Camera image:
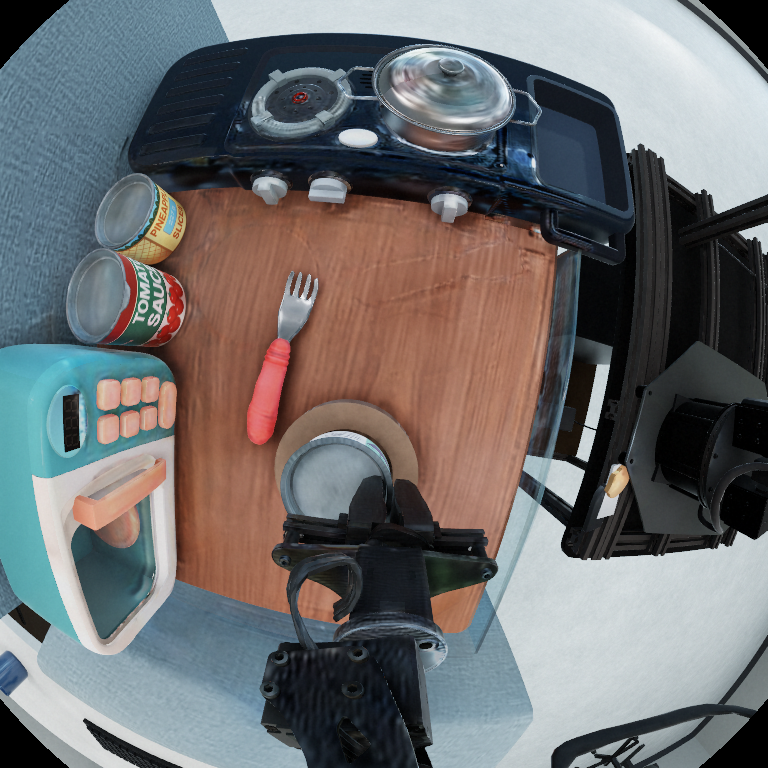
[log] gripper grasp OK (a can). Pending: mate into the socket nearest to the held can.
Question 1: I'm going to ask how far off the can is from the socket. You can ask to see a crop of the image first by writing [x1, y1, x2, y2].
[230, 370, 430, 570]
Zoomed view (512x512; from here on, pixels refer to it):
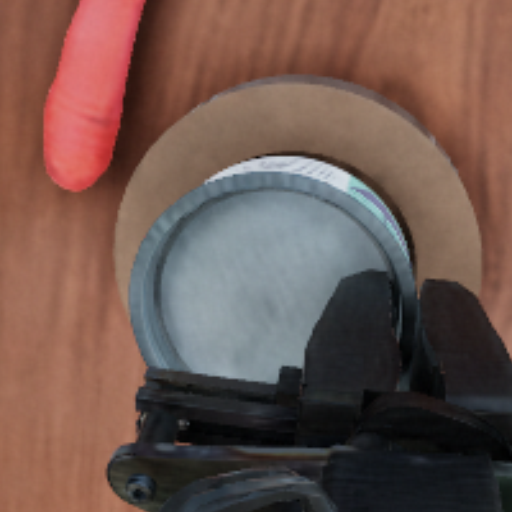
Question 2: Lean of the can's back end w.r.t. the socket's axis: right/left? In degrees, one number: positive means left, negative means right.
+2
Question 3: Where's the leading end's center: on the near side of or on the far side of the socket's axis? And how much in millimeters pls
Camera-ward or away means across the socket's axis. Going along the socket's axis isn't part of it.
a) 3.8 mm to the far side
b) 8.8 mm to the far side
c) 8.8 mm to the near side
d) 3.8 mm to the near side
d
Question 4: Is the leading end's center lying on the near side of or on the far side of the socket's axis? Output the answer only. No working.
Near side
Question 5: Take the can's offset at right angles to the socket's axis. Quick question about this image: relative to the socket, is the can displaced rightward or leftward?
It's displaced leftward.
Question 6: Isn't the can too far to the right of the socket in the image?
No
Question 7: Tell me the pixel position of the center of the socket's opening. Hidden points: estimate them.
(294, 269)
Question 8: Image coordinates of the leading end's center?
(285, 277)
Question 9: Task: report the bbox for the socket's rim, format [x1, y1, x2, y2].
[175, 151, 416, 378]
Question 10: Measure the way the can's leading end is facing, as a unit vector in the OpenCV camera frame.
[-0.01, -0.01, 1.00]
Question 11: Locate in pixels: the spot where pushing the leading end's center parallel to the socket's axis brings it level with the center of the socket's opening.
(292, 255)
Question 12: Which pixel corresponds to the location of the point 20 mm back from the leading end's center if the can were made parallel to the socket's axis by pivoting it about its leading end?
(278, 304)
